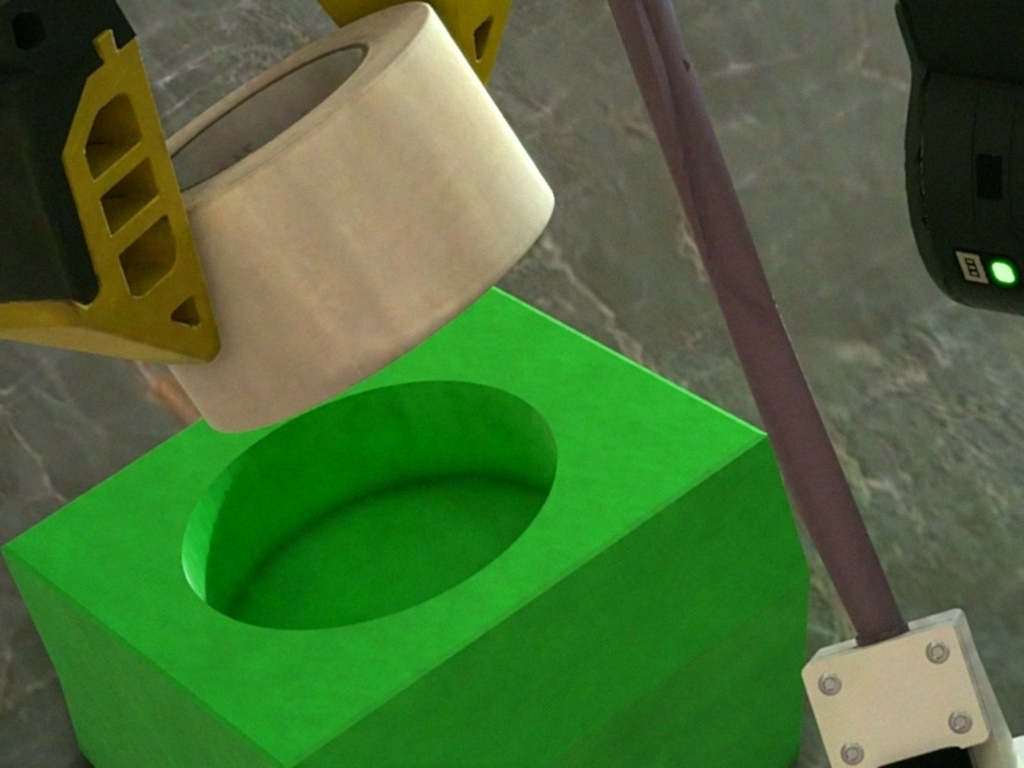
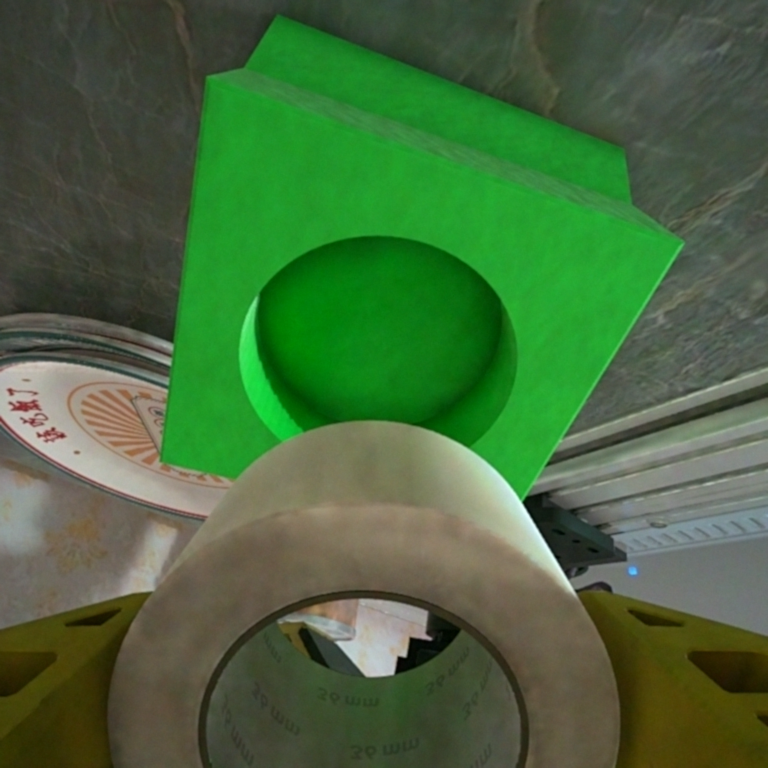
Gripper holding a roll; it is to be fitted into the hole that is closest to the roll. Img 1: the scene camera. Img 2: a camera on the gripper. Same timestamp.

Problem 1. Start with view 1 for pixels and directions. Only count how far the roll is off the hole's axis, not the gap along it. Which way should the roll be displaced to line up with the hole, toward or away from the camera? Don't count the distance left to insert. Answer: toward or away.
away
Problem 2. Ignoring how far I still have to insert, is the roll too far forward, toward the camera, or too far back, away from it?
It's too far forward.
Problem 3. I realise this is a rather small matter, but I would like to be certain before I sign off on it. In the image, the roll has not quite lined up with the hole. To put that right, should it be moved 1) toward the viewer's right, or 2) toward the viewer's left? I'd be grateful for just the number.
2
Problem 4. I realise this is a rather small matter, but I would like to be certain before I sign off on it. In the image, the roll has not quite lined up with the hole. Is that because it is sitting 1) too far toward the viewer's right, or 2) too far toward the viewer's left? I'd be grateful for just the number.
1
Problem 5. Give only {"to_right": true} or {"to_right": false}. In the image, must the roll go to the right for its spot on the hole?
{"to_right": false}
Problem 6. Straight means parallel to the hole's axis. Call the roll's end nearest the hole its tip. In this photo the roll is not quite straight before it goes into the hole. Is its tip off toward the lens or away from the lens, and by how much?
Toward the lens, 17°
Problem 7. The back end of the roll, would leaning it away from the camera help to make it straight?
No
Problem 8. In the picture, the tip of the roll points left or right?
right
